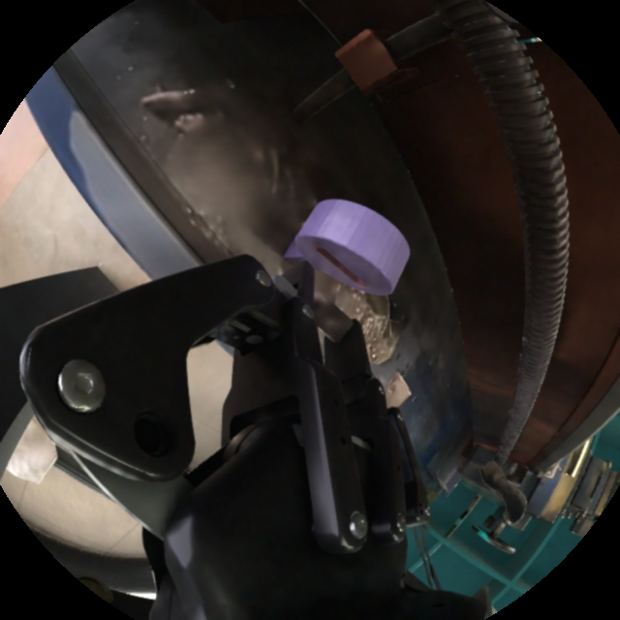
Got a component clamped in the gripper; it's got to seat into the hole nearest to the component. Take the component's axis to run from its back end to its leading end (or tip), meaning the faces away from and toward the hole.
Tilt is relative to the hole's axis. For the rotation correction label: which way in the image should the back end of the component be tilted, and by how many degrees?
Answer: Right, 11°
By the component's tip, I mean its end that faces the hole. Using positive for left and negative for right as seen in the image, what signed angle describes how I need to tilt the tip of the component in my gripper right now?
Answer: 11°
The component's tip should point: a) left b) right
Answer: a
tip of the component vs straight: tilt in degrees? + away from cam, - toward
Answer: +4°
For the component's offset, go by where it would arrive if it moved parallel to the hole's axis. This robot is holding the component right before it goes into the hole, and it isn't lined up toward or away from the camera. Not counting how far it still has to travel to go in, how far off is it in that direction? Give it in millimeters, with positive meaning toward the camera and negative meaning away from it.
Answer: +9 mm
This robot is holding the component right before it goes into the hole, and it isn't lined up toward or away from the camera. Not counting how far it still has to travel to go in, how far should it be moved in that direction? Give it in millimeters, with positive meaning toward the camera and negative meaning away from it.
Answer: -9 mm
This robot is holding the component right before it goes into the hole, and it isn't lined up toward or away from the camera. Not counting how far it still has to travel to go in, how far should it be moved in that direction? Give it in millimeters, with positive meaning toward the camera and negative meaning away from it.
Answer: -9 mm
